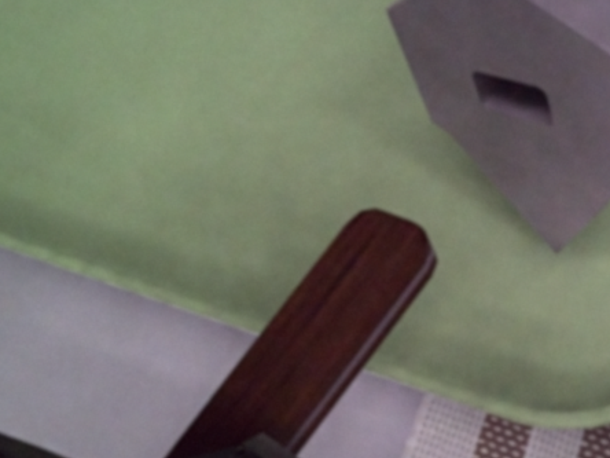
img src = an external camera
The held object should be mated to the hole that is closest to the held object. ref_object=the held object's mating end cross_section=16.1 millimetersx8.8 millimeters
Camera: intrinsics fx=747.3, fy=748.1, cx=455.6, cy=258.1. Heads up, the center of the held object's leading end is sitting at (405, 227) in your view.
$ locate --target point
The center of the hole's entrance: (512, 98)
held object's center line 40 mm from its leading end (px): (252, 431)
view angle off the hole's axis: 57°
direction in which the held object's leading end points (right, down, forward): [0.54, -0.76, 0.37]
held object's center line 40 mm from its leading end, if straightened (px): (248, 428)
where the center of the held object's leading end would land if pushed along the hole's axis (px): (523, 77)
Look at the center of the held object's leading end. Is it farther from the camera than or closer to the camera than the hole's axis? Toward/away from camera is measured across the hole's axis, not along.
closer
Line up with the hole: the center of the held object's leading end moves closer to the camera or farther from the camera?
farther
